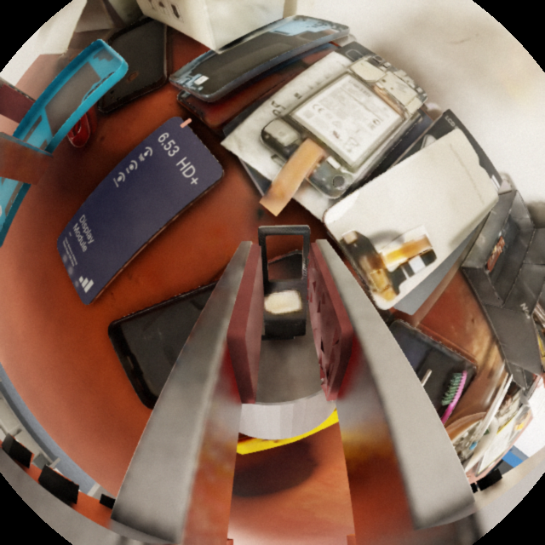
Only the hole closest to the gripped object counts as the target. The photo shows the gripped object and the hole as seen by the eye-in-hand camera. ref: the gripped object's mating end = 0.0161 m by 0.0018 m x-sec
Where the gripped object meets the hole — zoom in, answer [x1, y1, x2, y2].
[170, 180, 370, 380]
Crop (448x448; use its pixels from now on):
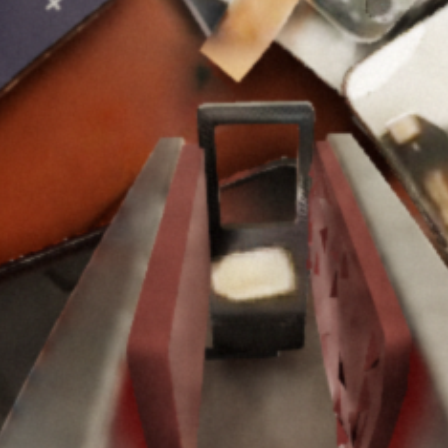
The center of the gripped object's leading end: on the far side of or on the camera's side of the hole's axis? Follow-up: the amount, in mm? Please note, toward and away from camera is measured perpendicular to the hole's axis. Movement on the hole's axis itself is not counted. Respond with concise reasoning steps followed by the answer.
Leading end at x=258, y=350, hole at x=229, y=353
Gap along the axis ≈ 1.1 mm
Pushed straight in, it lands at x=258, y=355
Its miss has a component of 2.9 px towards the camera
Scale that way ≈ 3.6 px/mm
Offset = 2.9 / 3.6 = 0.8 mm
Answer: 0.8 mm to the camera's side
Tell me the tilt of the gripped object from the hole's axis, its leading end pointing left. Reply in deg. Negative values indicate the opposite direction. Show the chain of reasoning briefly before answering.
Leading end at x=258, y=350
30 mm back along its center line: x=255, y=200
If it were straight, that would be at x=257, y=194
The difference has a component of 3.0 px left
At about 6.82 px/mm, that's 3.0 / 6.82 = 0.4 mm
Its tail end leans asin(0.4 / 30) = 1° that way, so its leading end points right
Answer: -1
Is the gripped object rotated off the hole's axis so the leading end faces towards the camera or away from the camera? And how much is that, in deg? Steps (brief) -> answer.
If it were straight, the gripped object would be seen about 50° from end-on
It's seen about 46° from end-on
Its tail end leans 50 - 46 = 4° towards the camera, so its leading end points away from the camera
Answer: 4 deg away
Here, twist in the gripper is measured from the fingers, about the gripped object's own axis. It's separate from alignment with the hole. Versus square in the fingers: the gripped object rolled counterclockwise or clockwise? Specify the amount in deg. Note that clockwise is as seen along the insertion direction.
1 deg counterclockwise
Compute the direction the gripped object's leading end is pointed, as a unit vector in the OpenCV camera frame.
[0.05, 0.88, 0.47]
